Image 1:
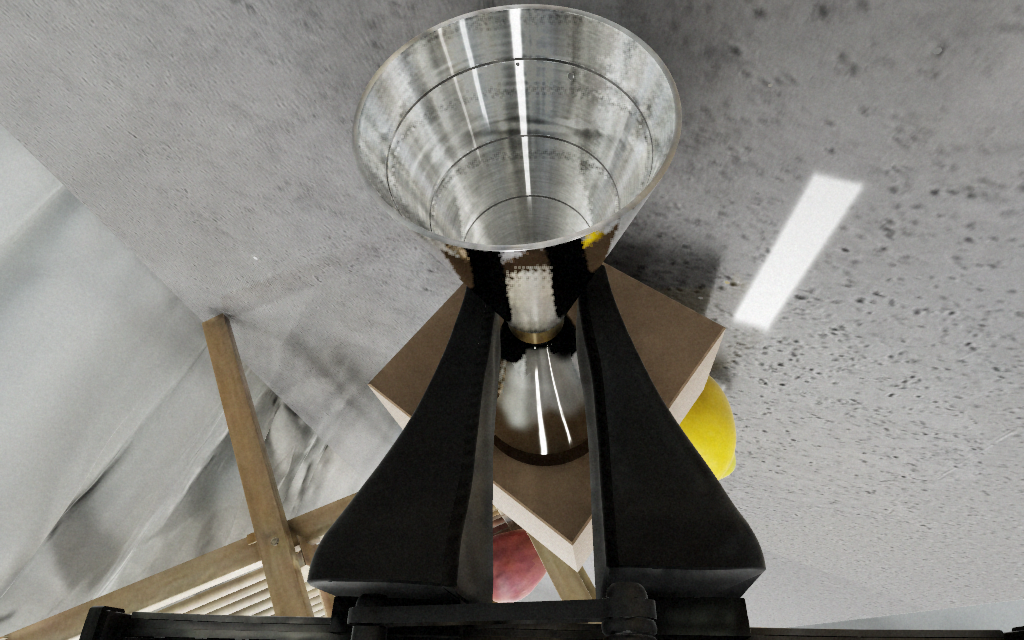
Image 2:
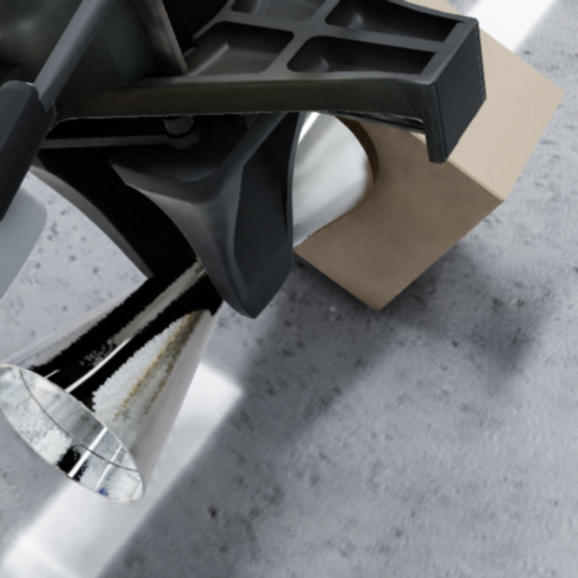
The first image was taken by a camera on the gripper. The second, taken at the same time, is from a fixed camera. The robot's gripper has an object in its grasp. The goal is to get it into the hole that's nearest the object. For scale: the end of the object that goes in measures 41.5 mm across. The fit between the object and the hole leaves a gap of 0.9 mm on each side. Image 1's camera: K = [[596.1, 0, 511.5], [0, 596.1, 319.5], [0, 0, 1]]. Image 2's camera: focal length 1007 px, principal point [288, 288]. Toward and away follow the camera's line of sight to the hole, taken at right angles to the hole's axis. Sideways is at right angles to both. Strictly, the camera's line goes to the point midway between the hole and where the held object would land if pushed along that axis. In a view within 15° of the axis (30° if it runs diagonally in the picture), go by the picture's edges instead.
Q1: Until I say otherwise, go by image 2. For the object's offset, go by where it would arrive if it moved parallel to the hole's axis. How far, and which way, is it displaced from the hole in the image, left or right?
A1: 2 mm right
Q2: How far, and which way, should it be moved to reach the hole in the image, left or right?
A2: 2 mm left
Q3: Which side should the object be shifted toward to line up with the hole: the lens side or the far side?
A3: the lens side
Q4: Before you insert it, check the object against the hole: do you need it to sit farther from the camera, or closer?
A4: Closer
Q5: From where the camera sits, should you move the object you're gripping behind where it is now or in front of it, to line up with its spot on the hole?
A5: In front
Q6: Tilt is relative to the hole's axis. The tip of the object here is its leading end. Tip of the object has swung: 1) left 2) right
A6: 2
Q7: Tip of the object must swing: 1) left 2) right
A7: 1
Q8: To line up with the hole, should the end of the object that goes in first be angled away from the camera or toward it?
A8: toward
